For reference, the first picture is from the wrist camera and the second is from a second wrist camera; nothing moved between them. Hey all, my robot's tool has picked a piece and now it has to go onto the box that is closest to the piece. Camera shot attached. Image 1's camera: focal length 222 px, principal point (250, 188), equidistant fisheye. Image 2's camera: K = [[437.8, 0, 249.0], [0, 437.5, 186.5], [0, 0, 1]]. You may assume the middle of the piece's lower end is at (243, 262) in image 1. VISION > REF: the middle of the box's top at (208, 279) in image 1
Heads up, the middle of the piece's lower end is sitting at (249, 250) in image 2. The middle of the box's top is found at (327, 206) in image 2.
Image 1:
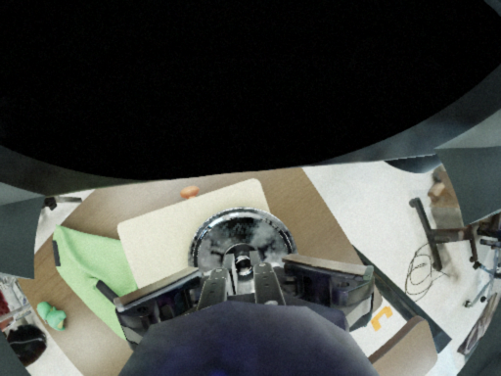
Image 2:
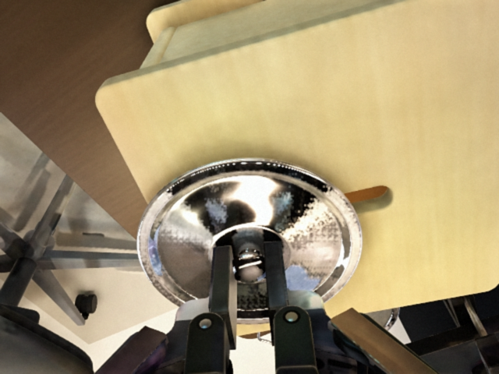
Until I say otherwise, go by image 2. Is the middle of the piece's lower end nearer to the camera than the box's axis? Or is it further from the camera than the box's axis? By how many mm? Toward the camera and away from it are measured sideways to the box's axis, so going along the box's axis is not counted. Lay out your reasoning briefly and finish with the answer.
Image 2: leading end at (249, 250), box at (327, 206)
Image 1: leading end at (243, 262), box at (208, 279)
Let g be the gap along the axis, d the offset away from image 2's camera, and s the offset to the right in image 2
s ≈ -35.4 mm
In image 2 it looks 11.2 mm out along the axis: 0.62 g + 0.77 d + 0.12 s = 11.2
In image 1 it looks -25.1 mm out along the axis: 0.38 g - 0.79 d + 0.48 s = -25.1
Solving: g = 7.6 mm, d = 13.9 mm
Answer: 13.9 mm further

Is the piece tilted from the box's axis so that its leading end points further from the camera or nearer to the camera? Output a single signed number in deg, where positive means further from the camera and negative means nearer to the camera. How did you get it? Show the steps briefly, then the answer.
Leading end at (249, 250)
10 mm back along its center line: (249, 267)
If it were straight, that would be at (249, 266)
The difference has a component of 0.3 px further from the camera
At about 1.72 px/mm, that's 0.3 / 1.72 = 0.2 mm
Its tail end leans asin(0.2 / 10) = 1° that way, so its leading end points nearer to the camera
Answer: -1

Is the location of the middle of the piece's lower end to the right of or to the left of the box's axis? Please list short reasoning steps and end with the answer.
Leading end at (249, 250), box at (327, 206)
Gap along the axis ≈ 7.5 mm
Pushed straight on, it lands at (249, 239)
Its miss has a component of 80.6 px to the left
Scale that way ≈ 2.28 px/mm
Offset = 80.6 / 2.28 = 35.4 mm
Answer: Left

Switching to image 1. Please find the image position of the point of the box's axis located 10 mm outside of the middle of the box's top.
(206, 283)

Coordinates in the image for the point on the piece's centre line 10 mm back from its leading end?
(243, 265)

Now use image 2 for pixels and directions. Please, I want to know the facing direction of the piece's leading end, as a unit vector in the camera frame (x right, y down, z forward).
[-0.01, -0.58, 0.81]

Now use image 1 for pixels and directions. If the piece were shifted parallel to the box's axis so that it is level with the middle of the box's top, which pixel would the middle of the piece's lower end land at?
(242, 259)

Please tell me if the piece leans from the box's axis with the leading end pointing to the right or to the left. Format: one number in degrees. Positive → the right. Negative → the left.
1
